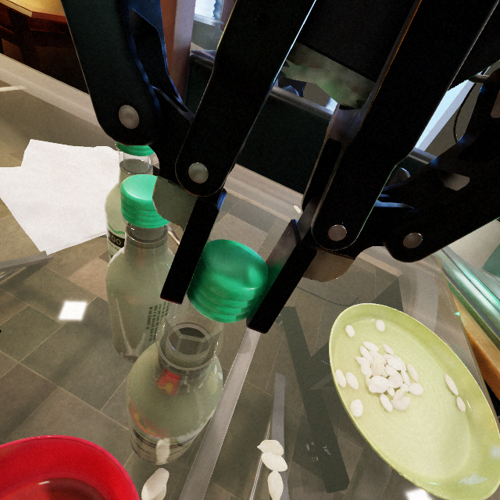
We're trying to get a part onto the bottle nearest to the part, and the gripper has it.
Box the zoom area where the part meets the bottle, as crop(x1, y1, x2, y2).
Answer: crop(130, 250, 280, 400)
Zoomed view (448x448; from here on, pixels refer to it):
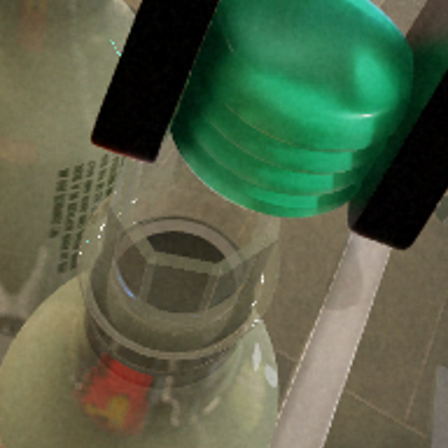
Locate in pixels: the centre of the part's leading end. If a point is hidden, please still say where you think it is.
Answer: (270, 133)
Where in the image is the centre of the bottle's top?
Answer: (202, 192)
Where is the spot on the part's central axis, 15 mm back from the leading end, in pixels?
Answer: (314, 46)
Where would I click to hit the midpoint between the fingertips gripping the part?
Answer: (267, 142)
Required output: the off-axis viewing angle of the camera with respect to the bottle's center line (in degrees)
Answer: 32°
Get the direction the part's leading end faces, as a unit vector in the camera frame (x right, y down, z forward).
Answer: [-0.39, 0.75, 0.53]
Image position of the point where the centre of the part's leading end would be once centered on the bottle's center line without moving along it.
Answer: (205, 179)
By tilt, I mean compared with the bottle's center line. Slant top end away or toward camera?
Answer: toward
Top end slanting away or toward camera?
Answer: away
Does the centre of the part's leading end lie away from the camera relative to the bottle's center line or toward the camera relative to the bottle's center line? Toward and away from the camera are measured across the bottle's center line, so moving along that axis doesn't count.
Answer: away
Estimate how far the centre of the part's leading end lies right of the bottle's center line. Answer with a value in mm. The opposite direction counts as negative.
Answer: +5
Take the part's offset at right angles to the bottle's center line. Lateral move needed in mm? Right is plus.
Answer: -5 mm
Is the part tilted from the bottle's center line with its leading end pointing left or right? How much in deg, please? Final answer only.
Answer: left, 5°
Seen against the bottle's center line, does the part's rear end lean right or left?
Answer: right
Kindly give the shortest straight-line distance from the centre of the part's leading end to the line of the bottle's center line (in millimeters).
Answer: 11 mm
